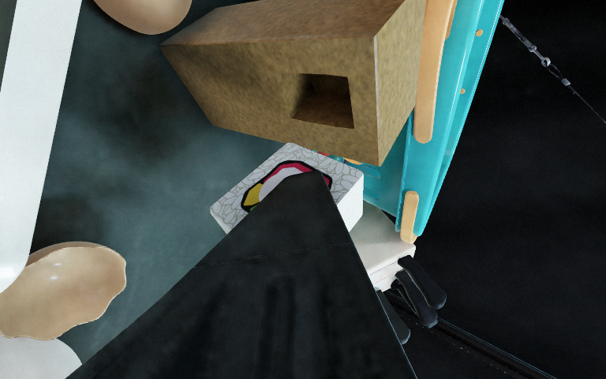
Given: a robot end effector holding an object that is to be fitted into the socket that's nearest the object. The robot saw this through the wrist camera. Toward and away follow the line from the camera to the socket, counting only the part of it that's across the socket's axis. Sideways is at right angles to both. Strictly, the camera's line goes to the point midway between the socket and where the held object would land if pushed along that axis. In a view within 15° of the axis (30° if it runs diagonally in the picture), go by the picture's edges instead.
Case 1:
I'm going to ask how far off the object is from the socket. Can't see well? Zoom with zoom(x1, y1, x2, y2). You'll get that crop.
zoom(220, 0, 560, 340)
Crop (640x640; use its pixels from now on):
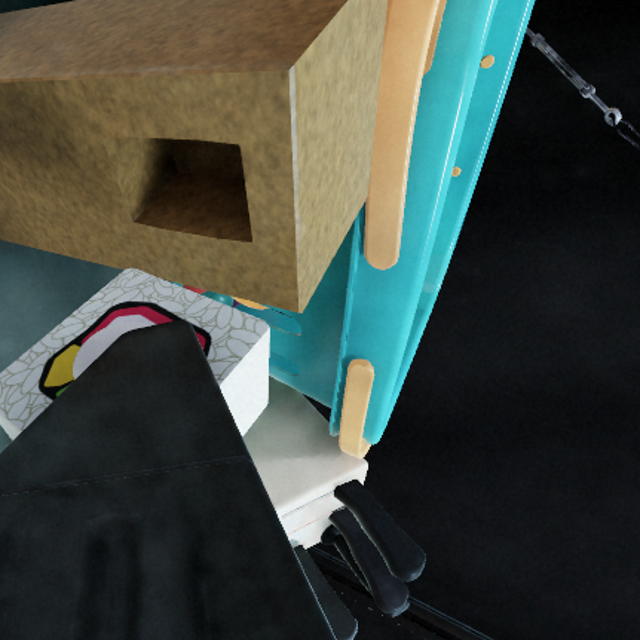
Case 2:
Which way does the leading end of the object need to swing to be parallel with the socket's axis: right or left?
left
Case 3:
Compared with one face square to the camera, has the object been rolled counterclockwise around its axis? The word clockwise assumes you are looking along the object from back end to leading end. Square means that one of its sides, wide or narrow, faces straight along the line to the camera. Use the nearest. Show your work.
Across its leading end, its midline runs from (139, 304) to (272, 365)
Square to the camera, that would run from (141, 275) to (259, 389)
So it's rolled about 34° counterclockwise
Final answer: yes
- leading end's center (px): (199, 332)
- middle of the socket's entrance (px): (177, 190)
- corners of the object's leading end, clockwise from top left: (129, 265), (274, 323), (271, 400), (148, 338)
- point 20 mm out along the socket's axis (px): (124, 251)
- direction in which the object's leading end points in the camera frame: [0.64, -0.64, 0.43]
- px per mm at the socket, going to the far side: 3.4
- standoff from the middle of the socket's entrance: 25.1 mm
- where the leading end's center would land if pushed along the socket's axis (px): (258, 246)
